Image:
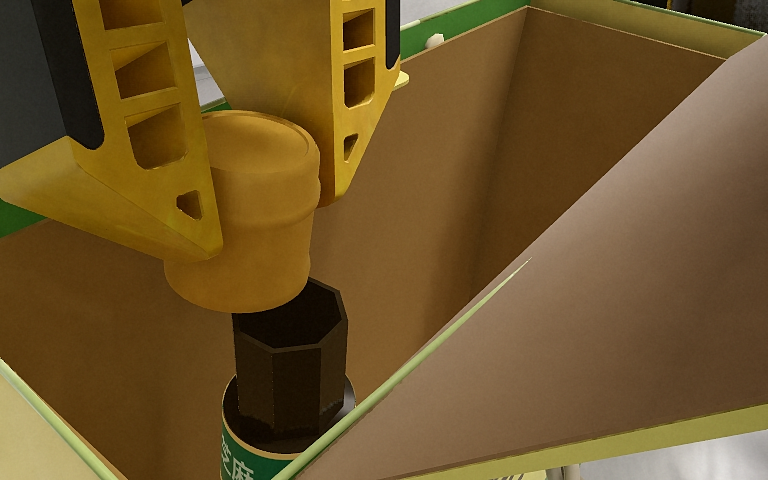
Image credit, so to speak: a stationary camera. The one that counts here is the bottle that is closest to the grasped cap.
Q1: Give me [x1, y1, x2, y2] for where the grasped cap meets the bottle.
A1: [80, 30, 480, 430]
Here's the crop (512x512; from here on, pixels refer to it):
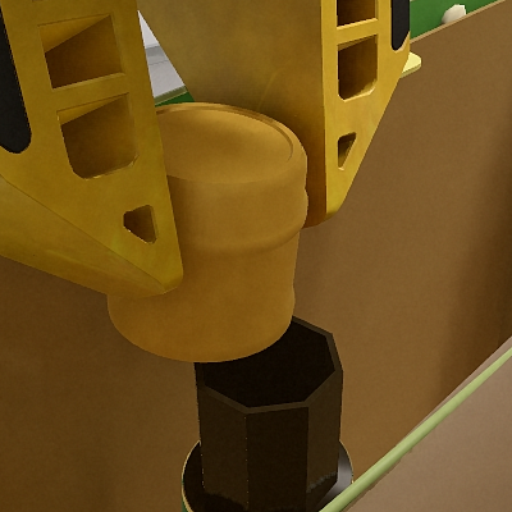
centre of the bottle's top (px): (267, 359)
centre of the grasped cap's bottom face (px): (202, 304)
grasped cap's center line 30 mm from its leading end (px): (211, 160)
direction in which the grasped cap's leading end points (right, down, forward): [-0.16, 0.83, 0.54]
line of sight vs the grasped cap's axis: 54 deg
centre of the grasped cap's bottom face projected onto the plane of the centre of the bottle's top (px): (203, 329)
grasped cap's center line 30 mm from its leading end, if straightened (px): (193, 163)
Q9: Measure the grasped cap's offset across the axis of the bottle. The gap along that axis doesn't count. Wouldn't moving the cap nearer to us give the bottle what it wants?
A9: Yes
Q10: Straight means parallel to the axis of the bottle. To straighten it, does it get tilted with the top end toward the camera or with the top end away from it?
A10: Top toward
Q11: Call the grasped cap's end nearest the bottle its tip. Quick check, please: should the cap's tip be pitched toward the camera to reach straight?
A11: No
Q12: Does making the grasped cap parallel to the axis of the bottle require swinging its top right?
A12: no
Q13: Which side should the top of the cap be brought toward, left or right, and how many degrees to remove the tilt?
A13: Left, 6°
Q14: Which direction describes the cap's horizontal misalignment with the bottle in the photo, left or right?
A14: Left
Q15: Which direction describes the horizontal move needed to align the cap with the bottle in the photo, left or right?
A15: Right
